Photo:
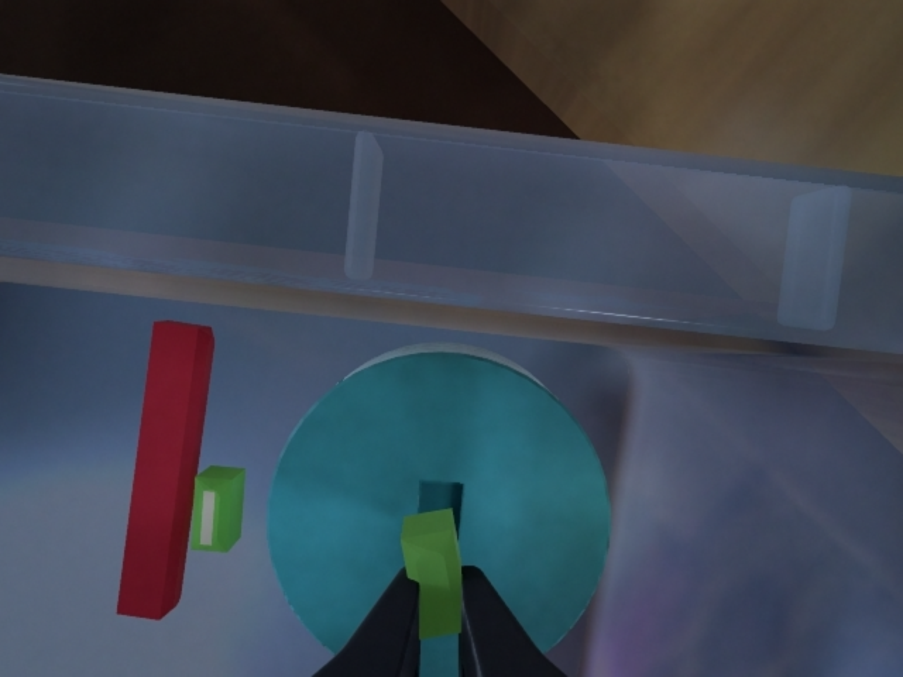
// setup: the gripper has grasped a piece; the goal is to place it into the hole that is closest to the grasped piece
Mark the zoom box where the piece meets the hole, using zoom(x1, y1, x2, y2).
zoom(340, 460, 540, 660)
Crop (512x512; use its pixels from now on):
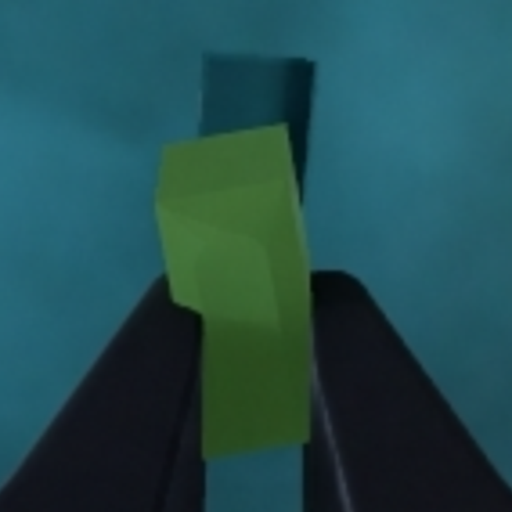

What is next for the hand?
Roll the piece 14.6° clockwise, as seen from its rear end. Then push it straight in.

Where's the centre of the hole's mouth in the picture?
[252, 165]

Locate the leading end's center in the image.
[246, 253]

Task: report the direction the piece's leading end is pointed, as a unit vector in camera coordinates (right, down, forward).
[-0.01, -0.09, 1.00]

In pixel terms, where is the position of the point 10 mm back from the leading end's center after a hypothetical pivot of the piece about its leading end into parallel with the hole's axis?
[243, 319]

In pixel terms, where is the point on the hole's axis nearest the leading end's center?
[247, 258]
